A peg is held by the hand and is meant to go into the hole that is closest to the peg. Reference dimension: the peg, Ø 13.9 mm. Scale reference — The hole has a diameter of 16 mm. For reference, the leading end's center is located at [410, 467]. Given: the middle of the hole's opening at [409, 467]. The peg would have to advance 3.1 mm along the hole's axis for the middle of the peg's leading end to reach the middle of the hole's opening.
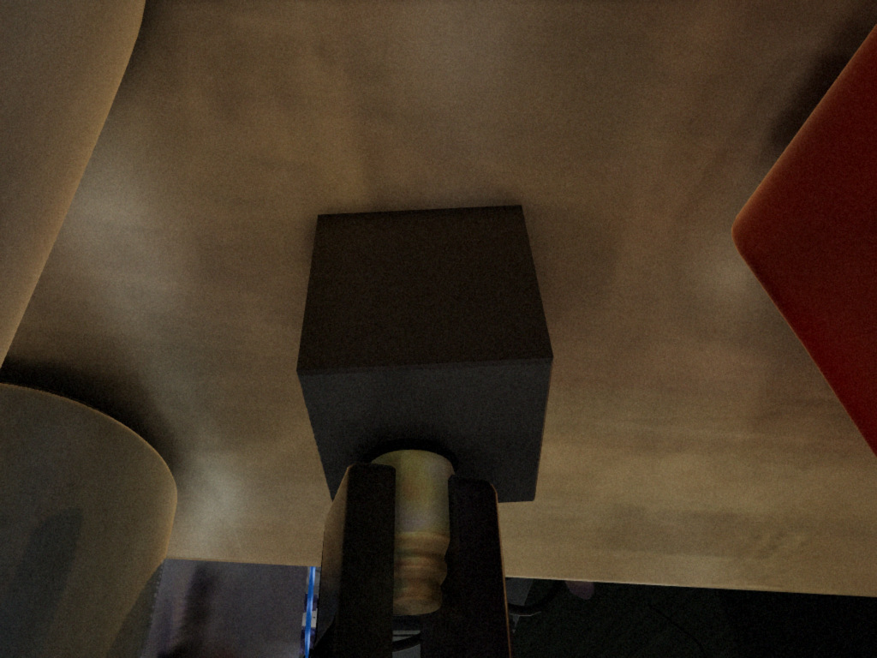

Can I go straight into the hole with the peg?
Not yet. Swing the peg's back end 8° to the near side, pivoting on its leading end. Move the peg 4.6 mm to the far side. Then push it straight in.
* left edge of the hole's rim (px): [359, 468]
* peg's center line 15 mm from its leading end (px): [410, 565]
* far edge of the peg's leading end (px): [410, 485]
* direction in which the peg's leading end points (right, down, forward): [-0.02, -0.80, 0.60]
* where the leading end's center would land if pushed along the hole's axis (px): [410, 450]
